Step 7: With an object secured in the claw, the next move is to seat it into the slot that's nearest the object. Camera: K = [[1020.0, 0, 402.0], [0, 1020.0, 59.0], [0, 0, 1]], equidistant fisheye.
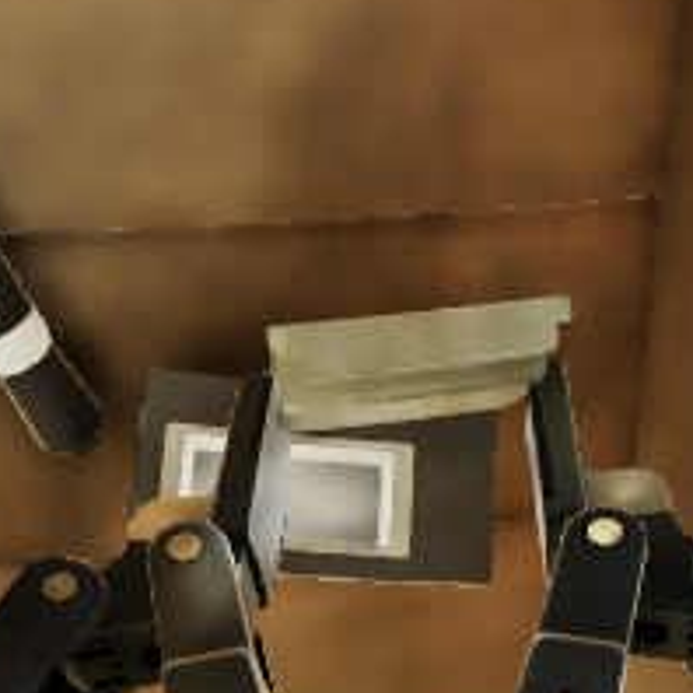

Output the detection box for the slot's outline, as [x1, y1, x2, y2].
[176, 433, 393, 547]
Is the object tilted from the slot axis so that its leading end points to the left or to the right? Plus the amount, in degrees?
3.1° left
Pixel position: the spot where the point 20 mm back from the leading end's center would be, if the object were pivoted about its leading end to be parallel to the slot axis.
(402, 341)
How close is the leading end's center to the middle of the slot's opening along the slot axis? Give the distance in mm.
Can't tell exactly when looking along the axis: roughly 19 to 42 mm. A side view would settle it.
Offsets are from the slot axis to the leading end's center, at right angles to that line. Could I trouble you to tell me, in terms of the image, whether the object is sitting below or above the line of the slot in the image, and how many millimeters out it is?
Above, 20 mm
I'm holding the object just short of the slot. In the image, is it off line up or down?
up
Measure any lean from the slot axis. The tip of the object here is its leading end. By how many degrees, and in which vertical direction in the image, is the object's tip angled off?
14.8° up
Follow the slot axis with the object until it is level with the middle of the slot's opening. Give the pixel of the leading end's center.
(371, 404)
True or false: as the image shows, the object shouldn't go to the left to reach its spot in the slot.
False
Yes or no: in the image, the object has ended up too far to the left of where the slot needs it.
No
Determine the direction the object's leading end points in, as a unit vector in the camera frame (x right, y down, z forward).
[-0.17, 0.26, 0.95]
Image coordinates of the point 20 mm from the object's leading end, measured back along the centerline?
(408, 372)
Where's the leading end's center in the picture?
(389, 368)
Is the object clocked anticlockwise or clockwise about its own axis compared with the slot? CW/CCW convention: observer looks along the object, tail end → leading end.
Anticlockwise
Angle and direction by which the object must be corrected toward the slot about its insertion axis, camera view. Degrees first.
11.0° clockwise
